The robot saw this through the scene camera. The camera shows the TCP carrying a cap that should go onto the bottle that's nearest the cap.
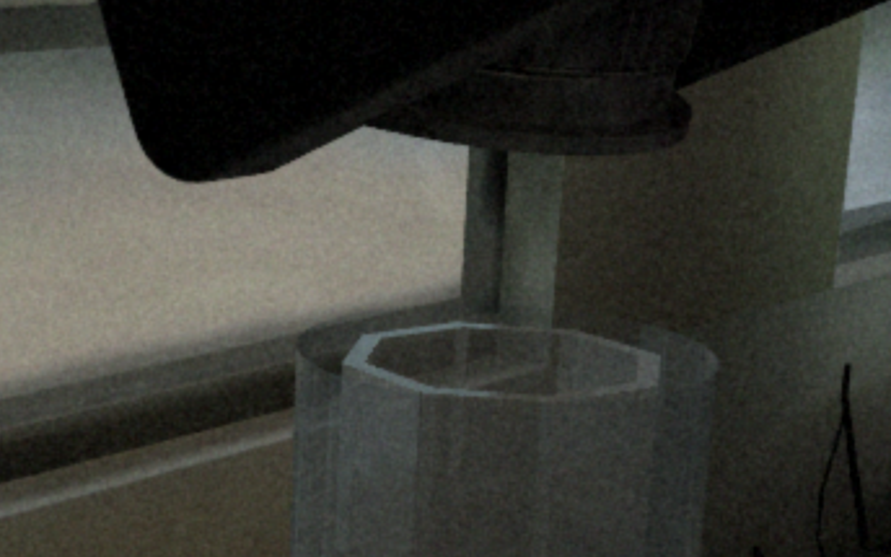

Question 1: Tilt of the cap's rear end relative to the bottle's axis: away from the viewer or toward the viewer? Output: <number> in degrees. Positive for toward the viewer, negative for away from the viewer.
6

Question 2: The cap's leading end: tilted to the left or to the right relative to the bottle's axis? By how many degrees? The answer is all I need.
Left, 8°

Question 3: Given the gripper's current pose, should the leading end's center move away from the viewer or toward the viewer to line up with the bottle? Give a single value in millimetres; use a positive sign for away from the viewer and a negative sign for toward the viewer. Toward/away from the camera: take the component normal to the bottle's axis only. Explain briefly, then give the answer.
Leading end at [446, 93], bottle at [502, 359]
Gap along the axis ≈ 18.5 mm
Pushed straight on, it lands at [430, 400]
Its miss has a component of 44.2 px toward the viewer
Scale that way ≈ 3.93 px/mm
Offset = 44.2 / 3.93 = 11.2 mm
Final answer: 11.2
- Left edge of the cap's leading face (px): [214, 53]
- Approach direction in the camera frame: [-0.01, 0.96, 0.29]
